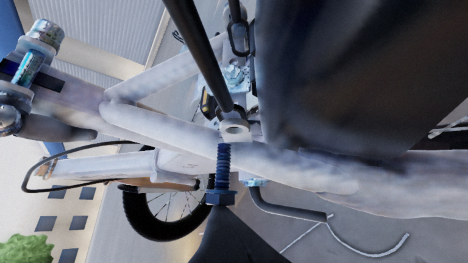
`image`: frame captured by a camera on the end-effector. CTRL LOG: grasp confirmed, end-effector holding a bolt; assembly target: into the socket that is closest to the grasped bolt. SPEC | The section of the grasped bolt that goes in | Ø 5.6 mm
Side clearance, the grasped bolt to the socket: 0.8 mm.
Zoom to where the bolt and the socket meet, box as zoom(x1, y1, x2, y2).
zoom(140, 80, 270, 210)
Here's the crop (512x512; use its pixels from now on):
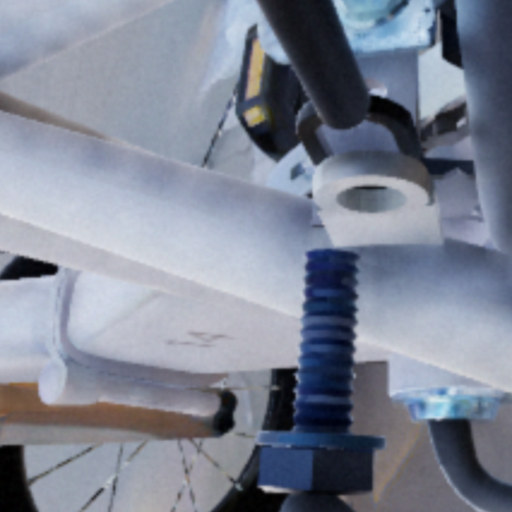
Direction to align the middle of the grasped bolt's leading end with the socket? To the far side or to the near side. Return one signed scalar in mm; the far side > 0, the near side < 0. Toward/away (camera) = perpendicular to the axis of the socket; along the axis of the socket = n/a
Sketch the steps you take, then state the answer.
Leading end at [332, 256], socket at [371, 199]
Gap along the axis ≈ 6.3 mm
Pushed straight in, it lands at [335, 198]
Its miss has a component of 0.5 px to the far side
Scale that way ≈ 3.89 px/mm
Offset = 0.5 / 3.89 = 0.1 mm
Answer: -0.1
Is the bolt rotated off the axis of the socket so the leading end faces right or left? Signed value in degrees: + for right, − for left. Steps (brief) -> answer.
Leading end at [332, 256]
20 mm back along its center line: [319, 468]
If it were straight, that would be at [322, 467]
The difference has a component of 3.5 px left
At about 11.11 px/mm, that's 3.5 / 11.11 = 0.3 mm
Its tail end leans asin(0.3 / 20) = 1° that way, so its leading end points right
Answer: 1
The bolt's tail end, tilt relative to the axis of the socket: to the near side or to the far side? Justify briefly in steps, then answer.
If it were straight, the bolt would be seen about 71° from end-on
It's seen about 75° from end-on
Its tail end leans 75 - 71 = 4° to the far side, so its leading end points to the near side
Answer: far side
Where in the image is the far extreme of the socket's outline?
[370, 213]
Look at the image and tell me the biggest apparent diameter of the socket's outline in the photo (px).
69 px
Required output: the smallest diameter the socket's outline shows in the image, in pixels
28 px
